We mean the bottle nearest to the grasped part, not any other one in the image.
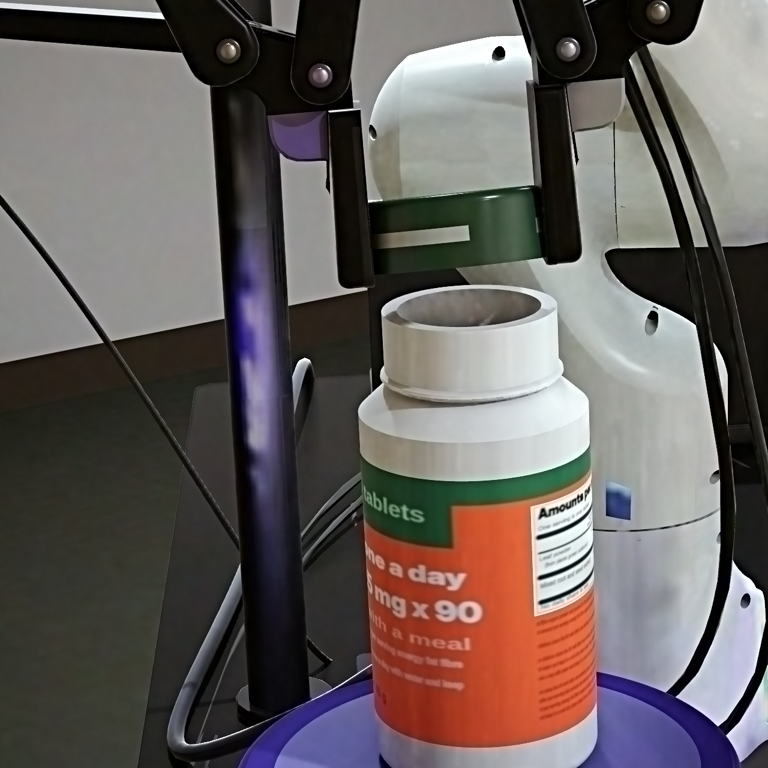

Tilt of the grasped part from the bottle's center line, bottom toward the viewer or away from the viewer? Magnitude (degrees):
toward, 13 degrees
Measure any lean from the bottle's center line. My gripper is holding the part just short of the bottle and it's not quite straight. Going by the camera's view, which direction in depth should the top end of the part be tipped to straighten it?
Toward the camera
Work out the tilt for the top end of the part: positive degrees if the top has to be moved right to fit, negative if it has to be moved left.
+3°
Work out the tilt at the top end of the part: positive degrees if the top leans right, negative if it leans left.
-3°
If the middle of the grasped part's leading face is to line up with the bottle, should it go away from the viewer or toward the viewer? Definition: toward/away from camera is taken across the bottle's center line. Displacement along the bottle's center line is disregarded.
away
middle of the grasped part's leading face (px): (459, 265)
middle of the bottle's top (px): (468, 307)
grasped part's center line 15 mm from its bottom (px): (452, 194)
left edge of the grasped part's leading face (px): (369, 274)
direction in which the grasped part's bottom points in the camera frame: [0.10, 0.99, 0.08]
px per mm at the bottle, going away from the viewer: 1.2
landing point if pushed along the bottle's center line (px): (461, 311)
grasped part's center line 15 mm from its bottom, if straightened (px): (456, 195)
